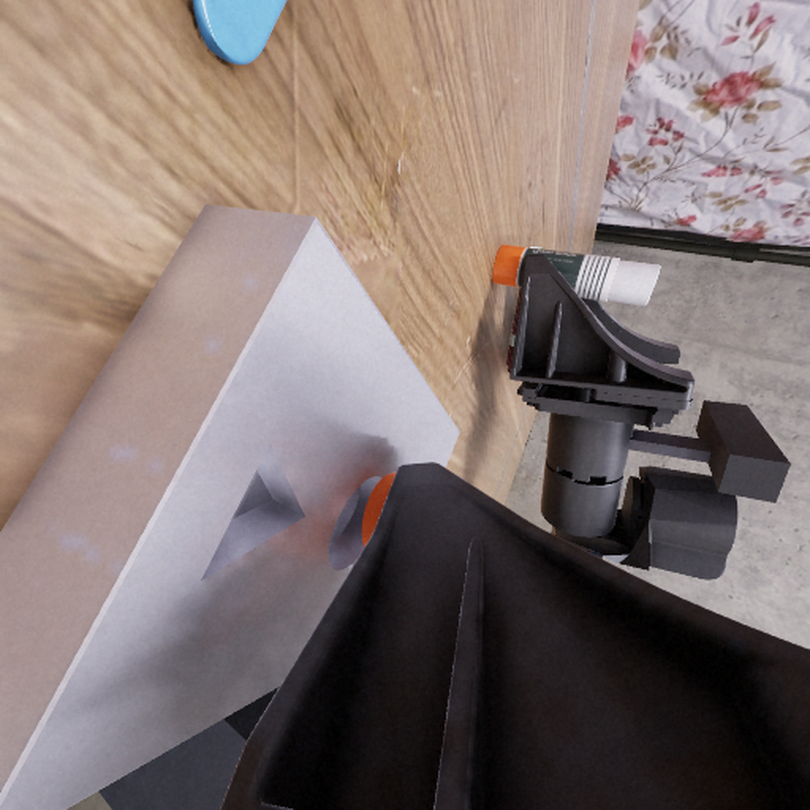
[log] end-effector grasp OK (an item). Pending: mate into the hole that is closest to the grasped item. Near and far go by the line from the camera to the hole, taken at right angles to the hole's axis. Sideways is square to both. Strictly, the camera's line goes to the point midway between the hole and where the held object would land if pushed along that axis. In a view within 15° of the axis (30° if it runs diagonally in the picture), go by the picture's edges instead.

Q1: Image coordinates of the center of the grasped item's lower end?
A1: (388, 515)
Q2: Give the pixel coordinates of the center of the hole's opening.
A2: (360, 522)
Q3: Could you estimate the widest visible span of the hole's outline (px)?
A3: 104
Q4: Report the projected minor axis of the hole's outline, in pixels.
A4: 39
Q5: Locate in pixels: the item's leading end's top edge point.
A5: (401, 474)
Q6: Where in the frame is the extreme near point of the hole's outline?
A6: (340, 513)
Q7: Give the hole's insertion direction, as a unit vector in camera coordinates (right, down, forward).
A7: [-0.87, -0.29, 0.40]
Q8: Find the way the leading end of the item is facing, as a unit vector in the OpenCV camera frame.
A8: [-0.85, -0.07, 0.52]
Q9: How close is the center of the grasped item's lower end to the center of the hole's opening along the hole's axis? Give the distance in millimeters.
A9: 7.8 mm
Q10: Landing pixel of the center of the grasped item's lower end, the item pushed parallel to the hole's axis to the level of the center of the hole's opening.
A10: (367, 505)
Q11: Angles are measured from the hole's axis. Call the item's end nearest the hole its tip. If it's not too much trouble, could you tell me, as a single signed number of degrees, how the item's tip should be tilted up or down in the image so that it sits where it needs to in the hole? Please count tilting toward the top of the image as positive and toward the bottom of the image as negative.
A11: +9°
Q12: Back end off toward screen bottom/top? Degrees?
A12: Toward screen top, 9°
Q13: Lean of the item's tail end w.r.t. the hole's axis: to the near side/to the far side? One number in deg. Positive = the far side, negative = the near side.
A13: -12
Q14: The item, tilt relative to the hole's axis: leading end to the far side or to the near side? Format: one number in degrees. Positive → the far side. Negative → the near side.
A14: 12
